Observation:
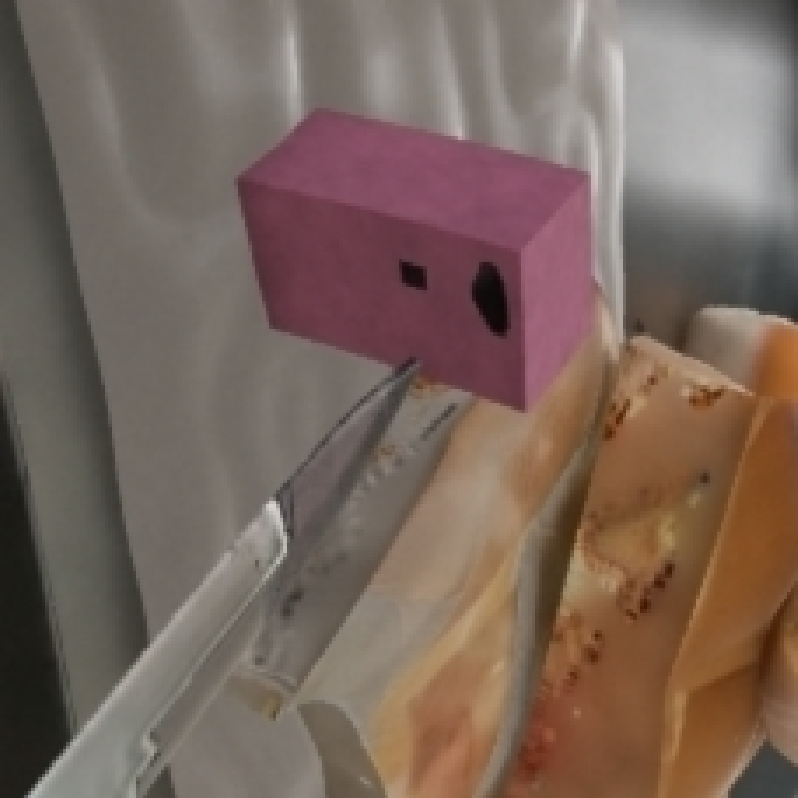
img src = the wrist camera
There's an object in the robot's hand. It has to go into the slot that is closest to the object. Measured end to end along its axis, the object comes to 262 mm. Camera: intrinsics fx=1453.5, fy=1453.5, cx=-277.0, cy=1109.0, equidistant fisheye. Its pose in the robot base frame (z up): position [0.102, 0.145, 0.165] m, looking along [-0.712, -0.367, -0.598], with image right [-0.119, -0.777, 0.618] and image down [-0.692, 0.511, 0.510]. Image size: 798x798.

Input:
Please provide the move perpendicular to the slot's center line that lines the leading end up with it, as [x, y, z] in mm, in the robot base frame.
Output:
[-4.2, -1.8, -1.1]

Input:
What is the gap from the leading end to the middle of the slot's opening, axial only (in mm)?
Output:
30.0

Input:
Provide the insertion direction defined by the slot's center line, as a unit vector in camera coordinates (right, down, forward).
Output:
[0.67, -0.74, 0.06]

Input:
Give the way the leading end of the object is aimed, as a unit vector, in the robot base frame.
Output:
[0.19, -0.97, -0.17]

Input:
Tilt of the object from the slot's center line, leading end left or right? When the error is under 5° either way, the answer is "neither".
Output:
neither

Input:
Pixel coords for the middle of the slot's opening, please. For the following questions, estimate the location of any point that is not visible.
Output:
x=489, y=299

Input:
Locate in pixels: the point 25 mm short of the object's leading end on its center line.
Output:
x=364, y=427

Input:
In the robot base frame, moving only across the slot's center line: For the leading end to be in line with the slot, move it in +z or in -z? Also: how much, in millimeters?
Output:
1.1 mm -z

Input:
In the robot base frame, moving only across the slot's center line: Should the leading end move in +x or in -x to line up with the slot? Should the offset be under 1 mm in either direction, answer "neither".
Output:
-x

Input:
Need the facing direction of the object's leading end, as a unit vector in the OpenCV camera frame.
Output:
[0.62, -0.71, 0.32]

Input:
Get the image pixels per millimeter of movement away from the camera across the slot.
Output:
3.9

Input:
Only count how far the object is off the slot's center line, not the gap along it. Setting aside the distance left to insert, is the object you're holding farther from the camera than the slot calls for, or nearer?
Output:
Nearer

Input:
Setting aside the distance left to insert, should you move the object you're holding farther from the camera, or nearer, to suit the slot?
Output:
Farther

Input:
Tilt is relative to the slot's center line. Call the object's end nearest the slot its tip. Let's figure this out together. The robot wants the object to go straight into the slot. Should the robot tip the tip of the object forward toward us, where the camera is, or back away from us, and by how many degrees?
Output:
Forward toward us, 15 degrees.

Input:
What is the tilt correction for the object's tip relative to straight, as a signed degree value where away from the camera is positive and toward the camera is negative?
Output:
-15°

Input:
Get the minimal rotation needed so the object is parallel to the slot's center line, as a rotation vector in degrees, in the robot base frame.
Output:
[-9, -4, 11]

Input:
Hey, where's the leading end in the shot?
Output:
x=416, y=364

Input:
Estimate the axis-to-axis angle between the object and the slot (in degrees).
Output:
15
